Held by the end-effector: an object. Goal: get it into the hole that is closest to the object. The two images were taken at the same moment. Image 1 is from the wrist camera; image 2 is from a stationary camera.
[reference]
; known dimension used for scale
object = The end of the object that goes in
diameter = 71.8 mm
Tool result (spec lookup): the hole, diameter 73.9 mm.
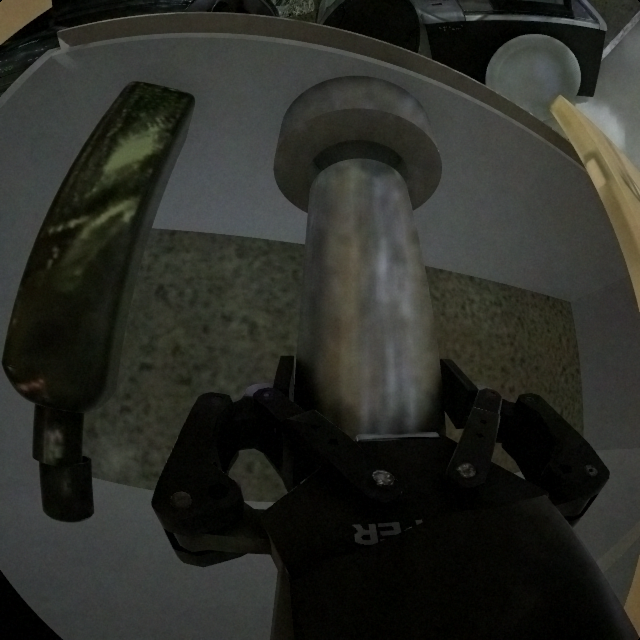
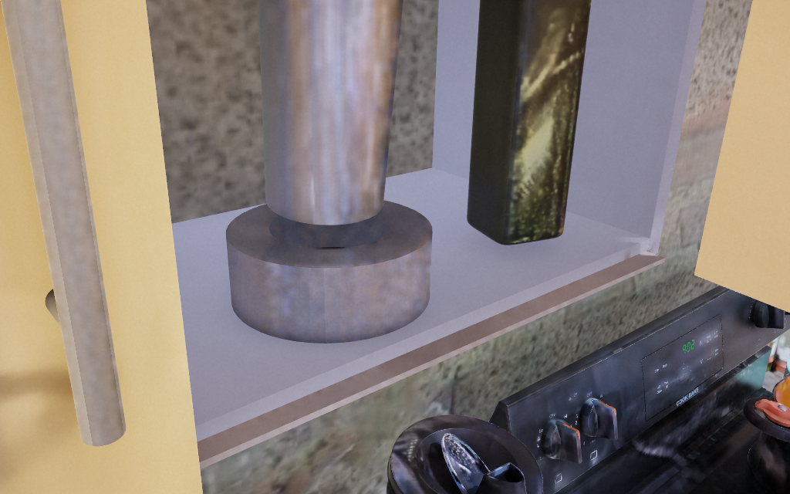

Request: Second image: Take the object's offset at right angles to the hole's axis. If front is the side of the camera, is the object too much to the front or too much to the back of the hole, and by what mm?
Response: Too much to the back, 2.2 mm.
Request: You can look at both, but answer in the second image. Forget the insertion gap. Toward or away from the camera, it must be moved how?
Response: Toward the camera
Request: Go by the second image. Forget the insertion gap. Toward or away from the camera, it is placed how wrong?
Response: Too far away from the camera
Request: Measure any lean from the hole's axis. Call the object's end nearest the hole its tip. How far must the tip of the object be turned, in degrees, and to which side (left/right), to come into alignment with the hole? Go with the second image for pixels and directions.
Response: 3 degrees, right
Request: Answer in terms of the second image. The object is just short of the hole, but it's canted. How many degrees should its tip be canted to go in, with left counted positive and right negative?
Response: -3°
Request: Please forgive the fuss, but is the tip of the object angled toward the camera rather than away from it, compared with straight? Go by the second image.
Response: No
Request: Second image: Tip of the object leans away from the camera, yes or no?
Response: Yes
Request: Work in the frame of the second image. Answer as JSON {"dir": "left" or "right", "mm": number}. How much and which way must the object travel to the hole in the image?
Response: {"dir": "right", "mm": 3.0}
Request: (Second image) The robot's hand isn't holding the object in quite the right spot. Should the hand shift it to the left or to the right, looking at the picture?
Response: It should shift it to the right.
